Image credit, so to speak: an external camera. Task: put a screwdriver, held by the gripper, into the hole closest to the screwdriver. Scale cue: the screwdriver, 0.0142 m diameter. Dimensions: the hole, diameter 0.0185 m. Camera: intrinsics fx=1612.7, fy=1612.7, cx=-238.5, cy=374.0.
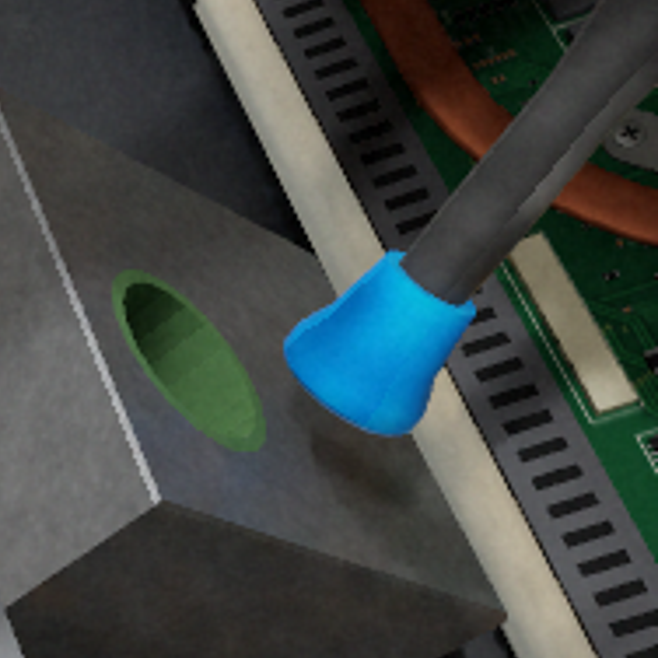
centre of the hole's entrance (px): (190, 358)
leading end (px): (341, 391)
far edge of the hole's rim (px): (219, 341)
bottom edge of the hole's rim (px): (249, 436)
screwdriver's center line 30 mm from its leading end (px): (553, 135)
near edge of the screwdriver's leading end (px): (321, 409)
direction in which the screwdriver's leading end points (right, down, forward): [-0.44, 0.75, 0.50]
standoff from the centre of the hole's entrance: 8.3 mm
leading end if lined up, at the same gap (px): (257, 309)
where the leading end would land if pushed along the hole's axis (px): (272, 438)

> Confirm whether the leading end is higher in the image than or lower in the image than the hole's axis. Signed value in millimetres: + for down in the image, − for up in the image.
10.9

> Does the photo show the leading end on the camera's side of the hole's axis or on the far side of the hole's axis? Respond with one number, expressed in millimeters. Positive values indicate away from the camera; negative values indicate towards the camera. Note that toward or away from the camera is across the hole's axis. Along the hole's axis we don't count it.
4.4

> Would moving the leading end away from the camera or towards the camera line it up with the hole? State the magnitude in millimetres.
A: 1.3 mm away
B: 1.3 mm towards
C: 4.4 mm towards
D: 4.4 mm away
C

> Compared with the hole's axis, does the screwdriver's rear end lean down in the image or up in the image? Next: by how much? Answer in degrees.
up, 15°

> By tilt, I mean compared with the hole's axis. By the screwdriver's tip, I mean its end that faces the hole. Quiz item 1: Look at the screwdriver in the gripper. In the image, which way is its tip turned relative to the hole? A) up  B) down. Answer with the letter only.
B
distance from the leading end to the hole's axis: 11.8 mm
